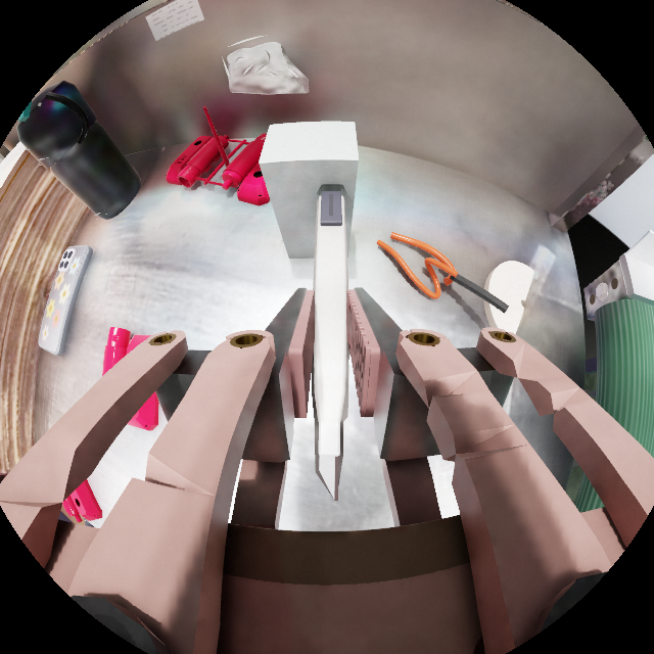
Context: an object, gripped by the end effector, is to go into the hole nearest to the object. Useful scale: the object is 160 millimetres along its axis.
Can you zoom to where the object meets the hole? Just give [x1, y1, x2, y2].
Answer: [270, 160, 420, 310]
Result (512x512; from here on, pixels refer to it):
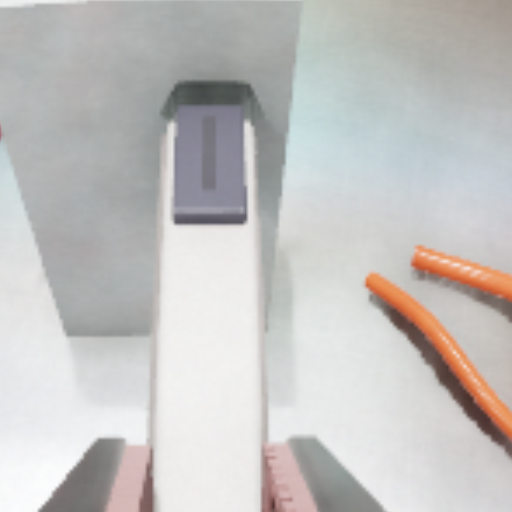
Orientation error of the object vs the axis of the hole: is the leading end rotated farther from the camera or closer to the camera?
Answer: Farther
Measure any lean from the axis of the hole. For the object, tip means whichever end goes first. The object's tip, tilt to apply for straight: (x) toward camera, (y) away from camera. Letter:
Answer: x
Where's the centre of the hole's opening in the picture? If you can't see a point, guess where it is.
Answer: (211, 102)
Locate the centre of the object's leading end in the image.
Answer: (208, 122)
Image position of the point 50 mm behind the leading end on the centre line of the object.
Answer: (206, 340)
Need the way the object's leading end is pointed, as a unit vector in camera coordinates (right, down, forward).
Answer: [0.01, -0.93, 0.37]
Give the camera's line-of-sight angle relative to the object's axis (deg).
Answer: 39.1°
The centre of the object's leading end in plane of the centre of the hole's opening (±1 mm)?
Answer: No
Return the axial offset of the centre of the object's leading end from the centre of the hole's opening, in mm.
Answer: 4.8 mm
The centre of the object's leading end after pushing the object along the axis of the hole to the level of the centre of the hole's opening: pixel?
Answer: (208, 103)
